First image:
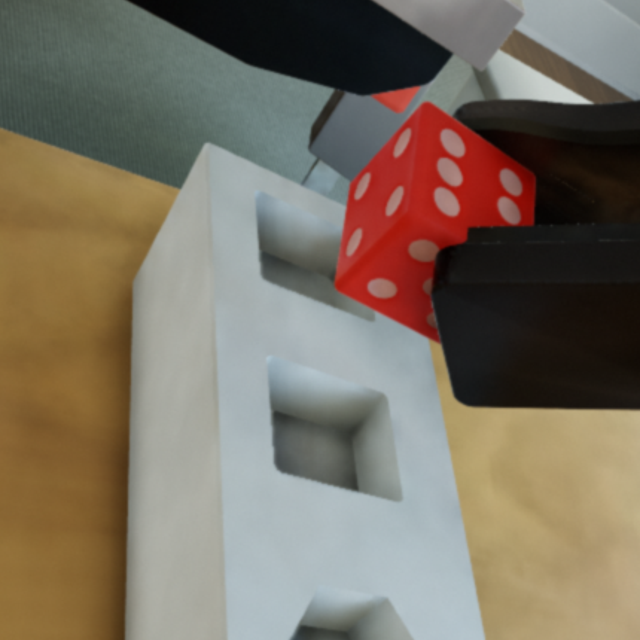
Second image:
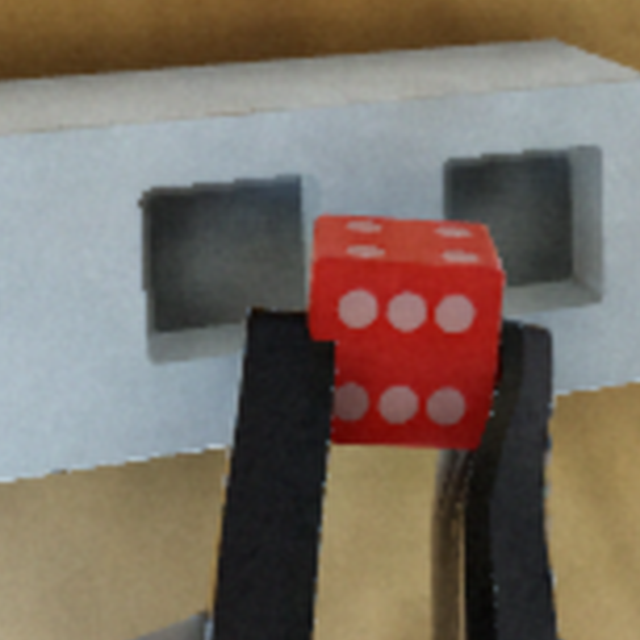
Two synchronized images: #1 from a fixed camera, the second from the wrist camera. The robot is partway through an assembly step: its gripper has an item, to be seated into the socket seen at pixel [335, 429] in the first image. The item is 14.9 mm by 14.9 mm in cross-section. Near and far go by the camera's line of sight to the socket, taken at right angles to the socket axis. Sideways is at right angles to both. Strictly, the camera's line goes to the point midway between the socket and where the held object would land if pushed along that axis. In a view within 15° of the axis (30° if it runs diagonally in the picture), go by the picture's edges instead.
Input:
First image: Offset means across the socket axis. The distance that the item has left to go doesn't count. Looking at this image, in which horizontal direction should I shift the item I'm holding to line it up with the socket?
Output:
To the right.
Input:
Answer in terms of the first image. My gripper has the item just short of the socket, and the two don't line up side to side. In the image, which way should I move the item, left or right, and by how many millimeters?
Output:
Right, 6.3 mm
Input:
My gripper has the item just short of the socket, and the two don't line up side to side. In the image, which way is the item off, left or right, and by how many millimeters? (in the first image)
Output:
Left, 6.3 mm
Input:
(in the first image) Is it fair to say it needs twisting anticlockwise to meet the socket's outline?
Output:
Yes
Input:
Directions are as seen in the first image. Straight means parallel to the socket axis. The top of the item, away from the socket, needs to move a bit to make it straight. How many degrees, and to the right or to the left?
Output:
7° to the left
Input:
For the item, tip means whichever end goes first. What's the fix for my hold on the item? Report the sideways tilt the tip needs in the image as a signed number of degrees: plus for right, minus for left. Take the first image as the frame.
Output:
7°
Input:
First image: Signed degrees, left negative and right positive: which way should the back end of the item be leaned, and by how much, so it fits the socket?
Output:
-7°
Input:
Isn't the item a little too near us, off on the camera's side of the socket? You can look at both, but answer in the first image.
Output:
No
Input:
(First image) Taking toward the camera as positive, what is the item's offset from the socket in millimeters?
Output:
-9.0 mm
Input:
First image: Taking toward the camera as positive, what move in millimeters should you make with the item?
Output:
9.0 mm
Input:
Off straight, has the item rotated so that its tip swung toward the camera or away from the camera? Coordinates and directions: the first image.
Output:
Away from the camera
